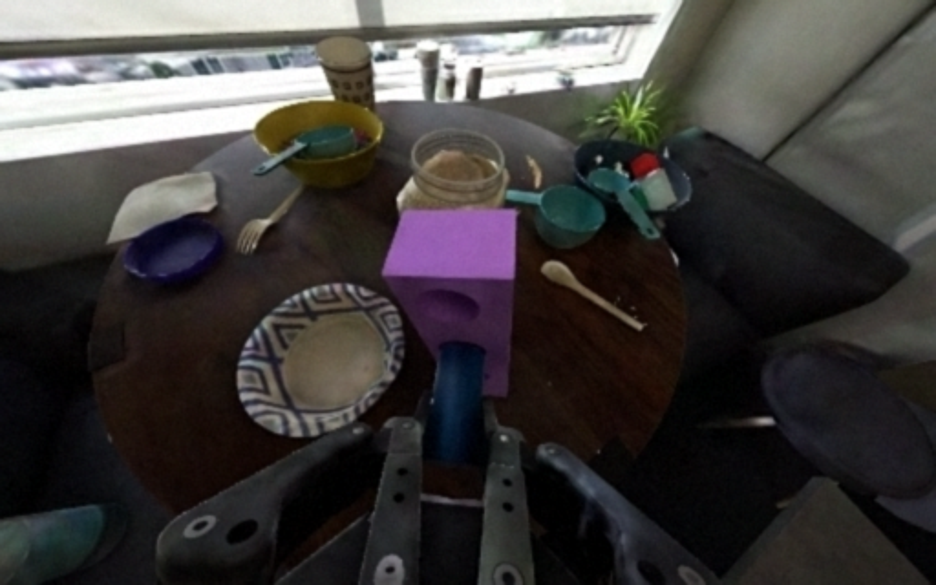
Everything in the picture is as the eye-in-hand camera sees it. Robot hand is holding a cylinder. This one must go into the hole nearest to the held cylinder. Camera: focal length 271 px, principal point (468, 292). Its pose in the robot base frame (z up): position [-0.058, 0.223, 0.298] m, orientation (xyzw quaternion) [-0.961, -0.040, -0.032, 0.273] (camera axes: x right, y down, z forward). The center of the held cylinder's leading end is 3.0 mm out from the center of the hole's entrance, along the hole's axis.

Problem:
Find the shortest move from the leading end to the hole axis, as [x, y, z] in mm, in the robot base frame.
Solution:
[-0.4, 0.0, -0.4]
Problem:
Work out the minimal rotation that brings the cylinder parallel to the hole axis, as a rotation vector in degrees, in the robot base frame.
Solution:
[7, 0, 0]
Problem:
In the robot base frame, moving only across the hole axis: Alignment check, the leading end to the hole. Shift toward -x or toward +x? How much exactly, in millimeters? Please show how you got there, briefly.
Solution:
Move to the right ≈ -0.4 mm, along [1.00, -0.05, 0.02]
Move away from the viewer ≈ 0.4 mm, along [0.02, 0.00, -1.00]
x: -0.4 × 1.0 + 0.4 × 0.02 = -0.4 mm
So: -x, 0.4 mm
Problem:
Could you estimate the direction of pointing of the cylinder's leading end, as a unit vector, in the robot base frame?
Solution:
[0.05, 0.99, -0.11]
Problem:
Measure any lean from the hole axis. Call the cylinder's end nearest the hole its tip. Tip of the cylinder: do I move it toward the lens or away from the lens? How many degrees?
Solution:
Toward the lens, 7°
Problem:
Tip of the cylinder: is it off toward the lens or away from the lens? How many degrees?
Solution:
Away from the lens, 7°
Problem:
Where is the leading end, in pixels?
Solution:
(462, 354)
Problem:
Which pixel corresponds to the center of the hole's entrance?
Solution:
(462, 350)
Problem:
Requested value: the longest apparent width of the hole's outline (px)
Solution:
49 px
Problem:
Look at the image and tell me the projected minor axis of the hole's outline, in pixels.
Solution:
17 px
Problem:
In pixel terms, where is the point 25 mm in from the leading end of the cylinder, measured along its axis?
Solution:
(457, 394)
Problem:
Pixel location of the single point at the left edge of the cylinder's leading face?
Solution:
(439, 351)
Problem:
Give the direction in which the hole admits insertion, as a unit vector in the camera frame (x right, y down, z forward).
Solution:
[0.11, -0.84, 0.53]
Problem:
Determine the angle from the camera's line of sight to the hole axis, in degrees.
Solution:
70°
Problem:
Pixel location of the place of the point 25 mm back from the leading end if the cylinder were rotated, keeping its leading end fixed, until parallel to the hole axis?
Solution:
(457, 395)
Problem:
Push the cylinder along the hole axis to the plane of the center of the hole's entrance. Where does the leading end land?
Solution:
(463, 350)
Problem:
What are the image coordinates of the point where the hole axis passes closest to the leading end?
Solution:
(461, 354)
